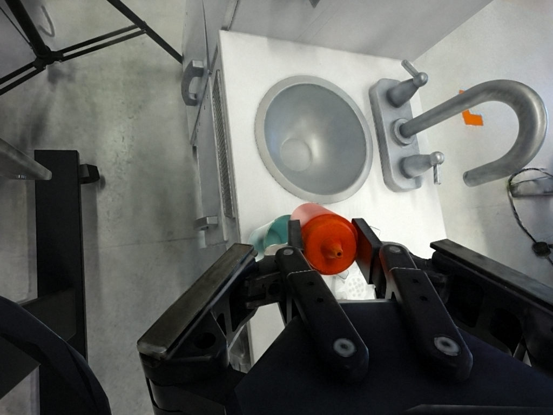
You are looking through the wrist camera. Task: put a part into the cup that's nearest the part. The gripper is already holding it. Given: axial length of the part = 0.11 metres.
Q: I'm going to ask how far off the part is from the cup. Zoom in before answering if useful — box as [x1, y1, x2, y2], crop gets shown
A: [220, 110, 500, 390]
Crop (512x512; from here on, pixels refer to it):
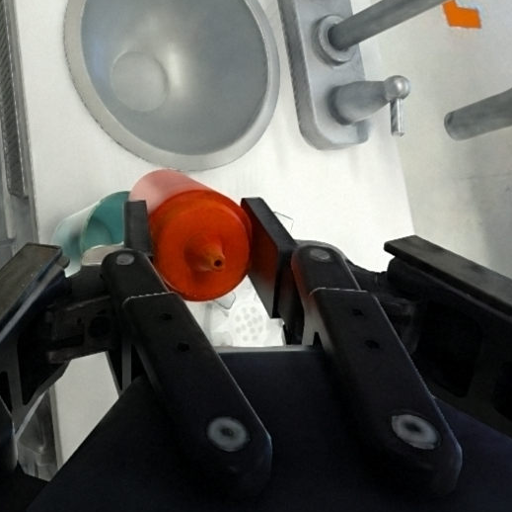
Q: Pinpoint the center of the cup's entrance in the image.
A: (130, 241)
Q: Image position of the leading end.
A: (163, 205)
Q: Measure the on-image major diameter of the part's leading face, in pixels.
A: 73
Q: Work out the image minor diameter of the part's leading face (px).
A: 72
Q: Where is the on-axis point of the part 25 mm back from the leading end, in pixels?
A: (171, 214)
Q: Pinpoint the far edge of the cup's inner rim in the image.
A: (172, 233)
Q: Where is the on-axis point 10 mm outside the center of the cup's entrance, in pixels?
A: (139, 240)
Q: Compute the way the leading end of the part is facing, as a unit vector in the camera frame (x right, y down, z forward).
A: [-0.01, -0.10, 1.00]
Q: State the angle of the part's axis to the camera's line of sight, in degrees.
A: 11
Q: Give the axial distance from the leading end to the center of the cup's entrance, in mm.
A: 8.5
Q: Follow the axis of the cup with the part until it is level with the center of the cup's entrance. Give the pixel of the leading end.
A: (155, 207)
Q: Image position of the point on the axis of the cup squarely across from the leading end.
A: (138, 240)
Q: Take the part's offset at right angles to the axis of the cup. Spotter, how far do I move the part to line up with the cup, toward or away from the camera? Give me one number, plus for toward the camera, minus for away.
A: +16.1 mm
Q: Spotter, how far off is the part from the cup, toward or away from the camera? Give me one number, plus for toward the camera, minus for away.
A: -16.1 mm
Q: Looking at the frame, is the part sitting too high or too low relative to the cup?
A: Too high
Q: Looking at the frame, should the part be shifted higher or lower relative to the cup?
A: Lower
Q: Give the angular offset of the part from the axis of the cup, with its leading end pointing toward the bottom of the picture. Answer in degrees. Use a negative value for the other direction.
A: -11
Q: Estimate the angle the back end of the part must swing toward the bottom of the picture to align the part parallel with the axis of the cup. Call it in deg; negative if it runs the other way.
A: -11
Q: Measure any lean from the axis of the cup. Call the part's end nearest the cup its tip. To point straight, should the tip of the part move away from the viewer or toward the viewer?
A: toward
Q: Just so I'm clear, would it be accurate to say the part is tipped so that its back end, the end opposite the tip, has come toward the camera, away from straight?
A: Yes
